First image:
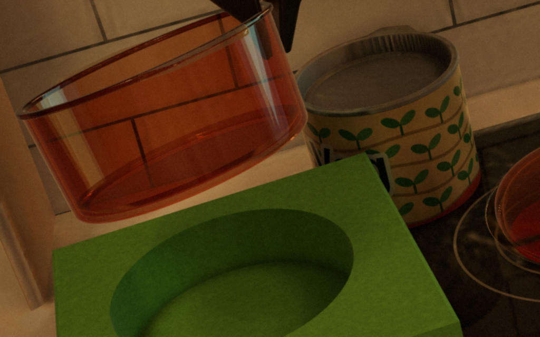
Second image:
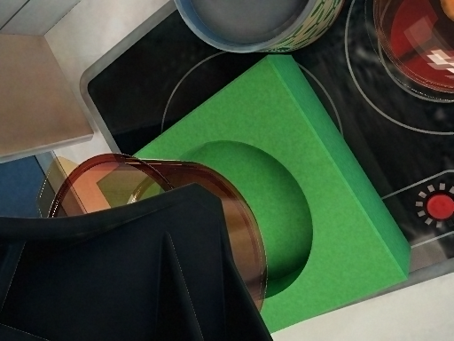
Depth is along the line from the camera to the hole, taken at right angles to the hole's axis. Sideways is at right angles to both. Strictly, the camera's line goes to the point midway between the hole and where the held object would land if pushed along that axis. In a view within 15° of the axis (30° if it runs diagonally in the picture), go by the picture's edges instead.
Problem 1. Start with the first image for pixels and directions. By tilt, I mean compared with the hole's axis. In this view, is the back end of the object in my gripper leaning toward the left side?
Yes

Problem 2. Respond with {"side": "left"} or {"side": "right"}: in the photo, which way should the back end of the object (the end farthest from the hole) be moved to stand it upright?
{"side": "right"}

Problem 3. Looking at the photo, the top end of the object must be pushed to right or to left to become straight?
right

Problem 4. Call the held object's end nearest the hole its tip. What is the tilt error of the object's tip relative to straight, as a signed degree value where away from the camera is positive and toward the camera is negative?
-16°

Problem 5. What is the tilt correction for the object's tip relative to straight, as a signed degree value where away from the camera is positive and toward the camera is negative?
+16°

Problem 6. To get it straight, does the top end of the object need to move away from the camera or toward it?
Toward
